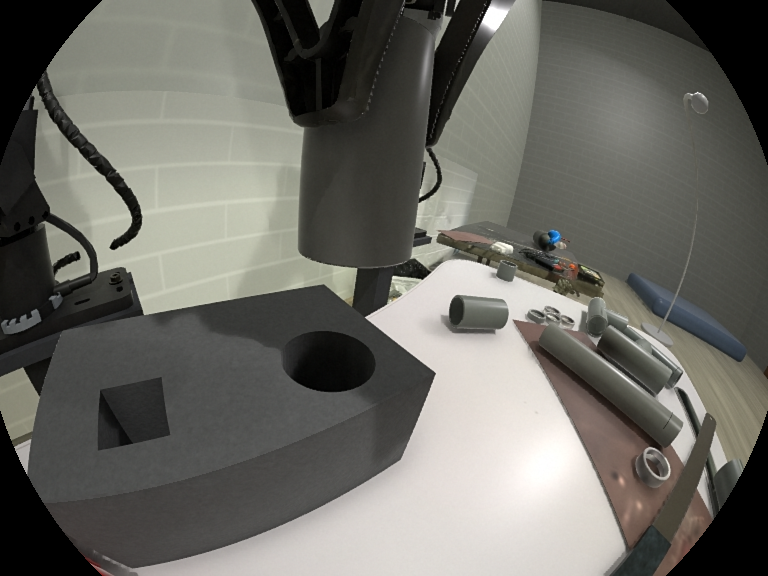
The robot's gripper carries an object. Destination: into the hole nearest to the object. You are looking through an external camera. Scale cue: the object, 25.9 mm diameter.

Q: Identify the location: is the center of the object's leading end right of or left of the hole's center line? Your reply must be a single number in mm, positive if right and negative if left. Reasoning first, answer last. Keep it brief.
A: Lower end at (354,250), hole at (328,357)
Gap along the axis ≈ 34.2 mm
Pushed straight in, it lands at (340,365)
Its miss has a component of 12.3 px right
Scale that way ≈ 3.44 px/mm
Offset = 12.3 / 3.44 = 3.6 mm
Answer: 3.6
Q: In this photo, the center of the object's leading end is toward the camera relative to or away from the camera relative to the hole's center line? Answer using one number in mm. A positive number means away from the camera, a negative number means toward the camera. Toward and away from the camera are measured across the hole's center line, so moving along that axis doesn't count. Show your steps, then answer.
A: Lower end at (354,250), hole at (328,357)
Gap along the axis ≈ 34.2 mm
Pushed straight in, it lands at (340,365)
Its miss has a component of 6.7 px toward the camera
Scale that way ≈ 2.2 px/mm
Offset = 6.7 / 2.2 = 3.0 mm
Answer: -3.0
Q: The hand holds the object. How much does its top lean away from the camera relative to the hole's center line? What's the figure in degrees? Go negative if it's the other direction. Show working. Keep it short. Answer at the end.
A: If it were straight, the object would be seen about 73° from end-on
It's seen about 75° from end-on
Its top leans 75 - 73 = 2° away from the camera, so its lower end points toward the camera
Answer: 2
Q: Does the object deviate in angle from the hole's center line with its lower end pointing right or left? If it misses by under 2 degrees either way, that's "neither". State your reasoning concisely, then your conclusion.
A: Lower end at (354,250)
30 mm back along its center line: (366,118)
If it were straight, that would be at (376,118)
The difference has a component of 9.8 px left
At about 4.71 px/mm, that's 9.8 / 4.71 = 2.1 mm
Its top leans asin(2.1 / 30) = 4° that way, so its lower end points right
Answer: right
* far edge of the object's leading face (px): (355,238)
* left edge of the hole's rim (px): (281,351)
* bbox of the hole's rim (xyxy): [280, 330, 375, 392]
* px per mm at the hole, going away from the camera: 2.1
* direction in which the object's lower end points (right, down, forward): [-0.10, 0.92, 0.38]
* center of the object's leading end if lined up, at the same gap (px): (340,244)
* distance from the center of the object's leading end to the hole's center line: 4.7 mm
